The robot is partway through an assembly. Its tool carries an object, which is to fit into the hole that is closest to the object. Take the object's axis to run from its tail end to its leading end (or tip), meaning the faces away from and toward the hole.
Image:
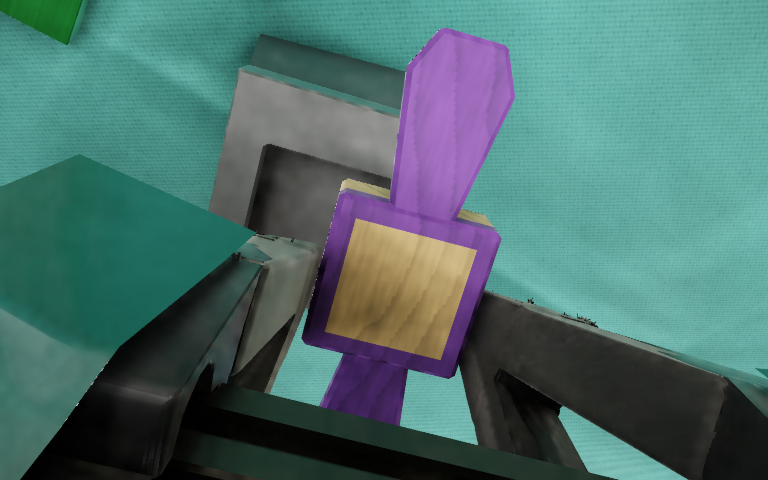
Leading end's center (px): (396, 265)
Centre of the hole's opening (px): (313, 223)
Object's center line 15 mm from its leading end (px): (399, 290)
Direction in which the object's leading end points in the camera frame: [-0.02, -0.28, 0.96]
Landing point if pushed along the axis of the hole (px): (391, 217)
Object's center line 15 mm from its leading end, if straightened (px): (398, 293)
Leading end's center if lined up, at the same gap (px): (298, 272)
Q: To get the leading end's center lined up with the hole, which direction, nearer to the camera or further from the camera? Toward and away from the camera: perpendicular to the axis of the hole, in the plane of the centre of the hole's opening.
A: Further
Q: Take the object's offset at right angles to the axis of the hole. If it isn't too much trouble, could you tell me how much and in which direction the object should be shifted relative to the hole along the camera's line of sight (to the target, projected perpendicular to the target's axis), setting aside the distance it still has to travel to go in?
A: 4.1 mm away from the camera
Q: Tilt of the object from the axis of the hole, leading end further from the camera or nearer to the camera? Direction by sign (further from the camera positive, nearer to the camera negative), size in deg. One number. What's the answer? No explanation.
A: +3
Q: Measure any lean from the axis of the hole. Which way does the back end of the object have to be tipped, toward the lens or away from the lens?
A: Away from the lens
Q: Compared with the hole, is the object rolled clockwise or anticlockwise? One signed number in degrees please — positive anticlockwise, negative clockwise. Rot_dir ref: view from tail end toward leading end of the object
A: +1
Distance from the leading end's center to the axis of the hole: 21.0 mm
